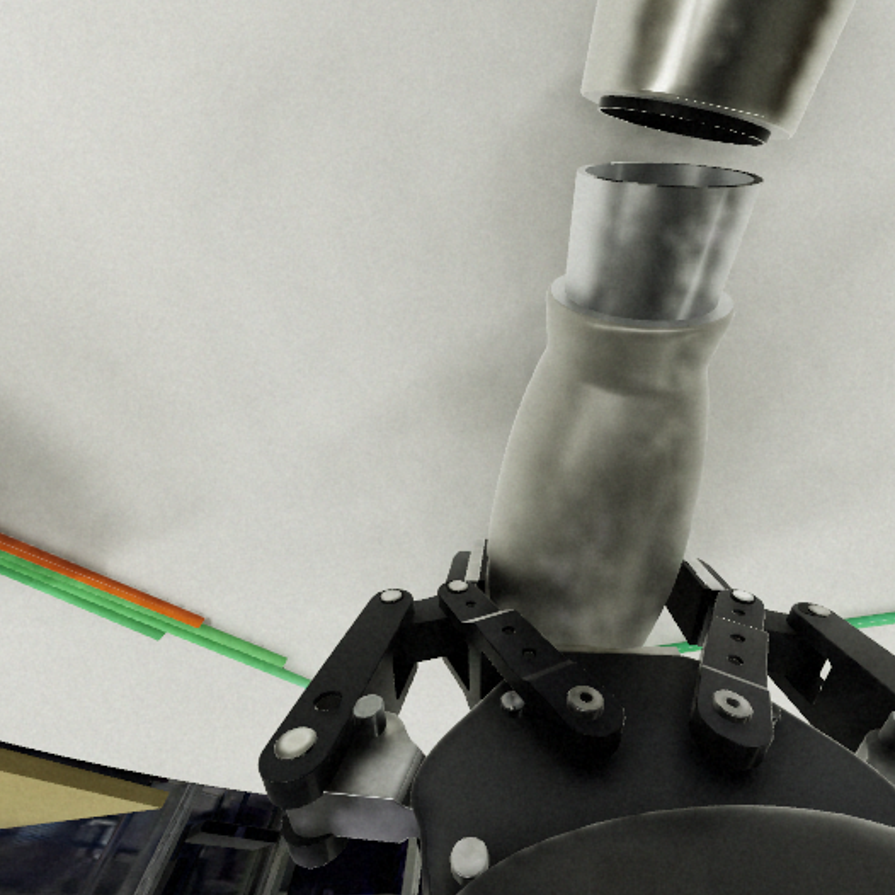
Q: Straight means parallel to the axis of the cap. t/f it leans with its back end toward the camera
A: false

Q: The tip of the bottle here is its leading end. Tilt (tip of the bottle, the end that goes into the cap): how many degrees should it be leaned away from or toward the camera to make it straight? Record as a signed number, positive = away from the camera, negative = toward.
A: 6°

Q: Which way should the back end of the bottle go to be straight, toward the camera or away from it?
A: Toward the camera, by 6°.

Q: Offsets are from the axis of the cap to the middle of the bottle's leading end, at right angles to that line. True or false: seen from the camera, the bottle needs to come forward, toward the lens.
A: False

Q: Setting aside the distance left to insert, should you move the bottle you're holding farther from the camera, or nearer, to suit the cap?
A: Farther

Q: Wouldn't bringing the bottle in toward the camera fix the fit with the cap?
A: No

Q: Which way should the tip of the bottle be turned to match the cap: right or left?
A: Right

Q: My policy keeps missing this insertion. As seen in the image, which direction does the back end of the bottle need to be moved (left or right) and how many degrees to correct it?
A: Left, 7 degrees

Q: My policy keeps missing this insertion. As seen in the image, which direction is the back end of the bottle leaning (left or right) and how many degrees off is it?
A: Right, 7 degrees
